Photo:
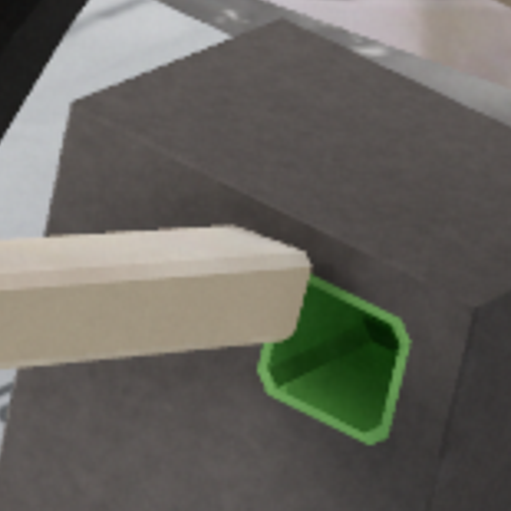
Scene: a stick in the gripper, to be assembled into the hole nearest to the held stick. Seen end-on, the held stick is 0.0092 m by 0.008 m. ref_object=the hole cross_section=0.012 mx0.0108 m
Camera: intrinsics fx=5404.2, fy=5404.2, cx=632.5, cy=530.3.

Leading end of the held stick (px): [257, 283]
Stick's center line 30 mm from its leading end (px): [71, 298]
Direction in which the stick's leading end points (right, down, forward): [0.44, -0.08, 0.90]
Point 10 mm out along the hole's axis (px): [267, 388]
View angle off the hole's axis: 38 degrees
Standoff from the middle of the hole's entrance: 4.2 mm
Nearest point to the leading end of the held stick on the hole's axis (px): [305, 370]
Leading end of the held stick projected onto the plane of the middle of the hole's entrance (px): [285, 270]

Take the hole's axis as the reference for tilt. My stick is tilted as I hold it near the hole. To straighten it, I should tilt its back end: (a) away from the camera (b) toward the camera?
a

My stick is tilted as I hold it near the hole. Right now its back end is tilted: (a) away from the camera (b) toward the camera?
b

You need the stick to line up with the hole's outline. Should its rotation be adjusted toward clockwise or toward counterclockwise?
It should be adjusted toward clockwise.

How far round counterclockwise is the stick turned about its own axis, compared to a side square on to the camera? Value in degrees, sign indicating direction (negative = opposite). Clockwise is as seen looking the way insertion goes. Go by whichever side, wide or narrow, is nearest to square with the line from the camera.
-22

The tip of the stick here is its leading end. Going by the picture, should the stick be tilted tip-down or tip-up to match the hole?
tip-up

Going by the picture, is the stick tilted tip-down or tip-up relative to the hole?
tip-down
